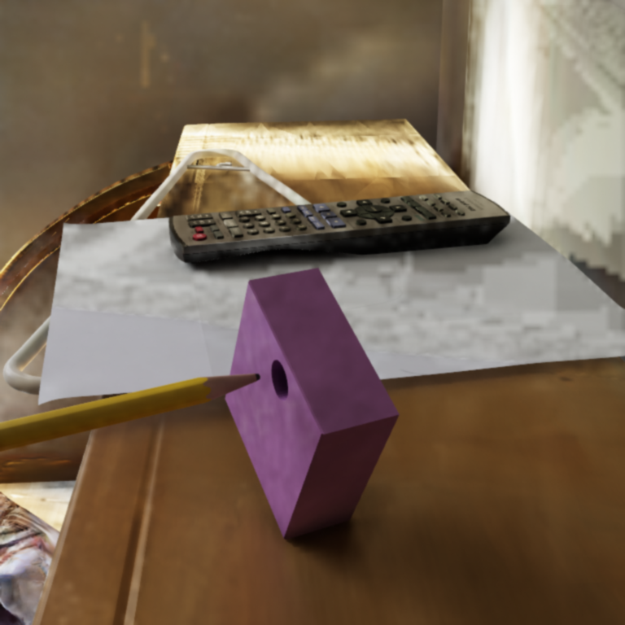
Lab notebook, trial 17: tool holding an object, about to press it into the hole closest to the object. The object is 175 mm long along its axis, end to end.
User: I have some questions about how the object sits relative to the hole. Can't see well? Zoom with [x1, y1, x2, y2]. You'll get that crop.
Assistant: [160, 310, 310, 460]
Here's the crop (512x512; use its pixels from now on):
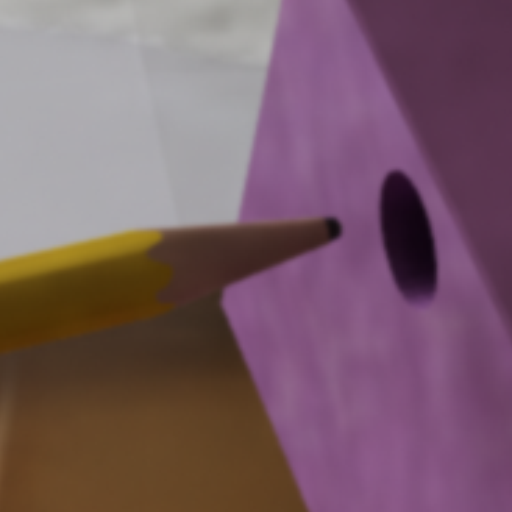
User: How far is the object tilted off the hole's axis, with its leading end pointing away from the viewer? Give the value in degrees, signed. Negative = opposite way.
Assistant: -1
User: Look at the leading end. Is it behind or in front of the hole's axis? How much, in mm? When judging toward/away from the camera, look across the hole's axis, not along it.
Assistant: in front, 0.5 mm
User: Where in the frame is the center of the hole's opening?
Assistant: [408, 241]
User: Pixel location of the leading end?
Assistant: [342, 226]
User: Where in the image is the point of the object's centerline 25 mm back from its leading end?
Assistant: [53, 295]
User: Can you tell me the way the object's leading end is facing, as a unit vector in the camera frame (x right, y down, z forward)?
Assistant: [0.91, -0.19, 0.37]
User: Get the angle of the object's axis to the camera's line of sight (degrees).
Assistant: 72°
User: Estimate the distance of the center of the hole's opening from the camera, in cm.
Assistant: 25.1 cm
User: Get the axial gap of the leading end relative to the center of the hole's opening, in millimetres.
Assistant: 5.6 mm
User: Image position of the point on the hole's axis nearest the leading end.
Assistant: [346, 255]
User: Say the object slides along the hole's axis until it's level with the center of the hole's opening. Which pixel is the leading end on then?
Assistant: [403, 212]
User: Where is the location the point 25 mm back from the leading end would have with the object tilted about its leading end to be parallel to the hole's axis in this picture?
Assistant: [54, 292]
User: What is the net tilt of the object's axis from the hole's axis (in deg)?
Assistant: 1°
